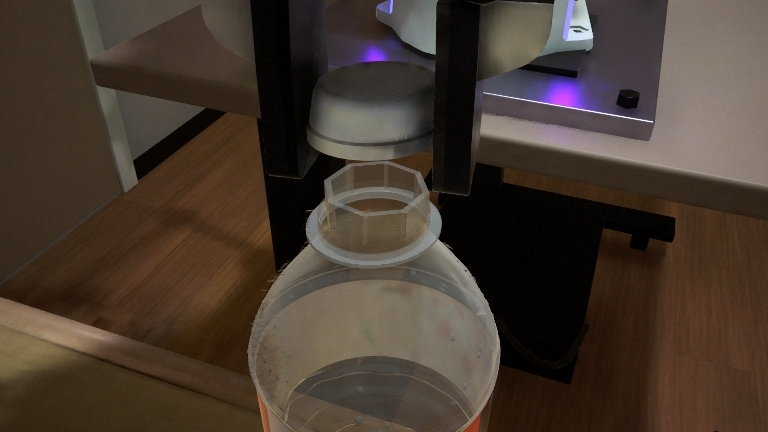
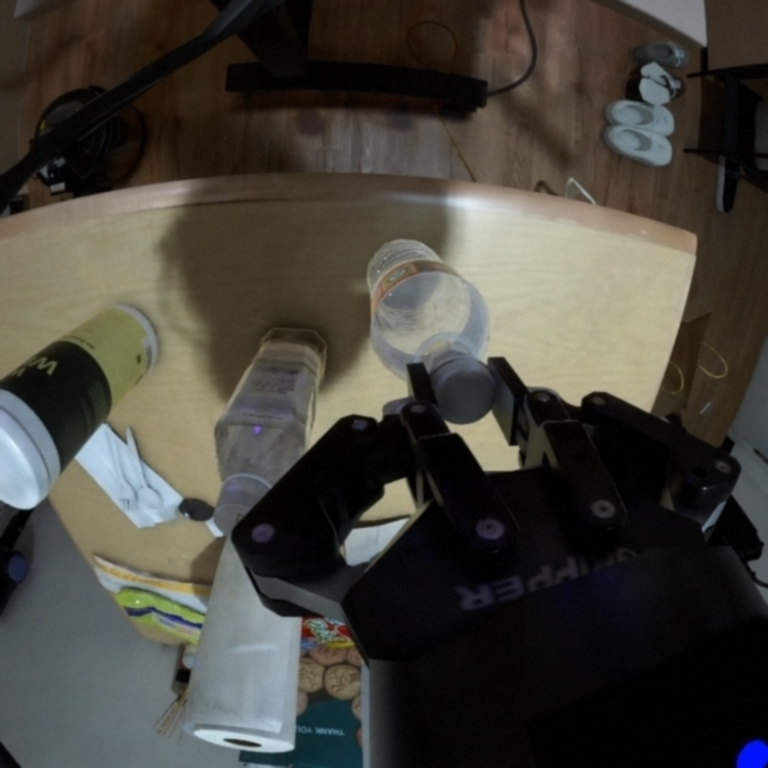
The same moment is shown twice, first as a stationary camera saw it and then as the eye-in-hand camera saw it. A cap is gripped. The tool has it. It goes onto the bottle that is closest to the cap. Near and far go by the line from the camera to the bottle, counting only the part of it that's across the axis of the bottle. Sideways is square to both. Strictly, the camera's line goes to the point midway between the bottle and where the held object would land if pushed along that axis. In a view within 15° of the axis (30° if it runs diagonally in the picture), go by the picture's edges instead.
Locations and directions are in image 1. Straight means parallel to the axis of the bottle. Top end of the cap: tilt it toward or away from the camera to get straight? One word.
toward
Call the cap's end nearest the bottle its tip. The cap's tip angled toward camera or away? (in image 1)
toward
